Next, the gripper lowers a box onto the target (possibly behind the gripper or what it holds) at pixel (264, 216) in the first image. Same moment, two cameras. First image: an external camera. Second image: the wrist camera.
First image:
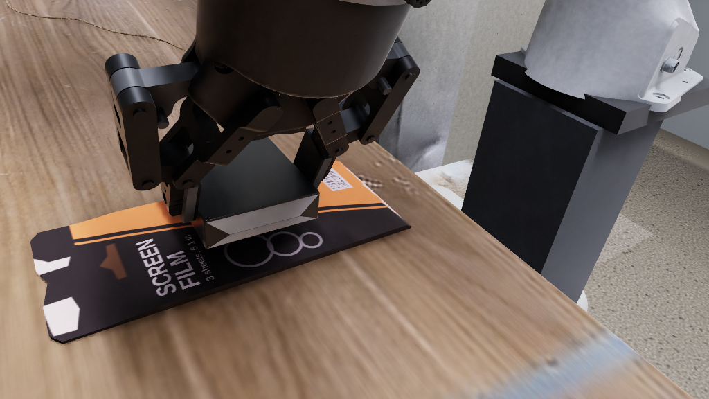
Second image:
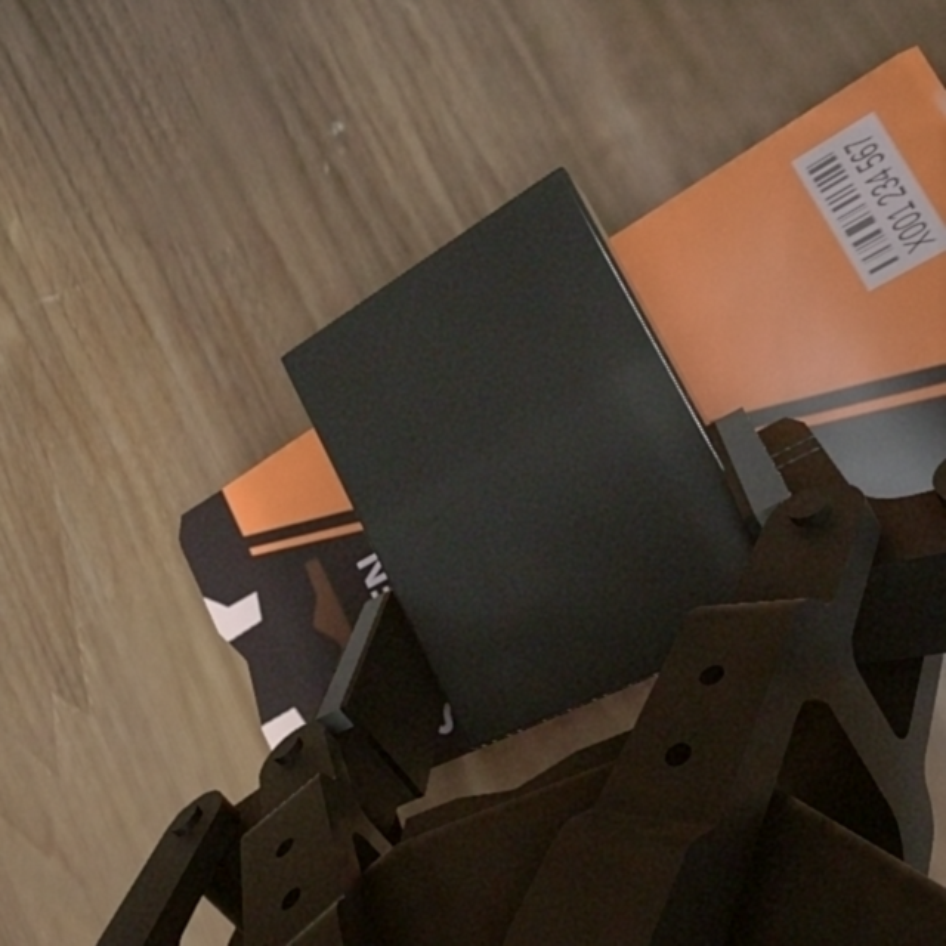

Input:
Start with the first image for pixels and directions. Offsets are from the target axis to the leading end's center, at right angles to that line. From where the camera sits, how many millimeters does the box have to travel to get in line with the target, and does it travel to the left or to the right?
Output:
17 mm, to the right
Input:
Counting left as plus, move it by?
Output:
-17 mm
